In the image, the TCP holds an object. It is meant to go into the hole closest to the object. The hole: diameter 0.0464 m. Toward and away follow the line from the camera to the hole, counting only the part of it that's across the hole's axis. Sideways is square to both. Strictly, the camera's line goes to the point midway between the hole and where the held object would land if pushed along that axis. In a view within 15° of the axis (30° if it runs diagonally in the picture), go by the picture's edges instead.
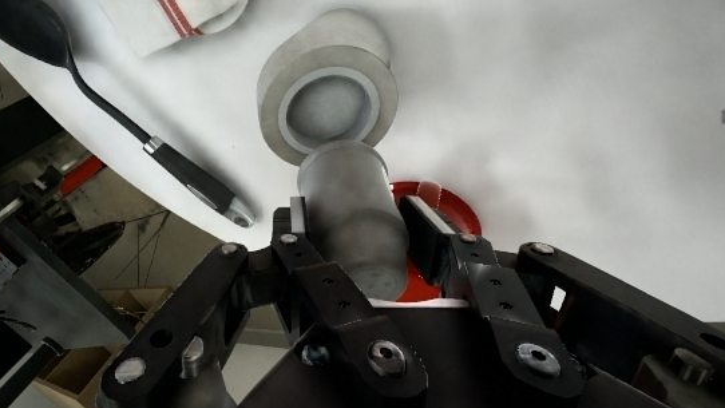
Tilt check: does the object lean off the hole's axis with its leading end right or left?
right
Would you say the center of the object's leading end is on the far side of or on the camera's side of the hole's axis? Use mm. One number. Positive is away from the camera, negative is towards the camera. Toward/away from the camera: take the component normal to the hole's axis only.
18.9
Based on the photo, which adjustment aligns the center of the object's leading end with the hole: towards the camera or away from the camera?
towards
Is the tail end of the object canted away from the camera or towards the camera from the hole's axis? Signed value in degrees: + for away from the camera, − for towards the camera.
-10
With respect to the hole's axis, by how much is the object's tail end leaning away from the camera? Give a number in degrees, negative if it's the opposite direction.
-10
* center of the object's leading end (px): [341, 178]
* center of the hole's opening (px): [328, 115]
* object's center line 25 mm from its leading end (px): [348, 207]
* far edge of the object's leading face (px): [353, 210]
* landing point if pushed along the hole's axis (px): [329, 144]
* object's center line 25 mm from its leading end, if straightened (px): [354, 213]
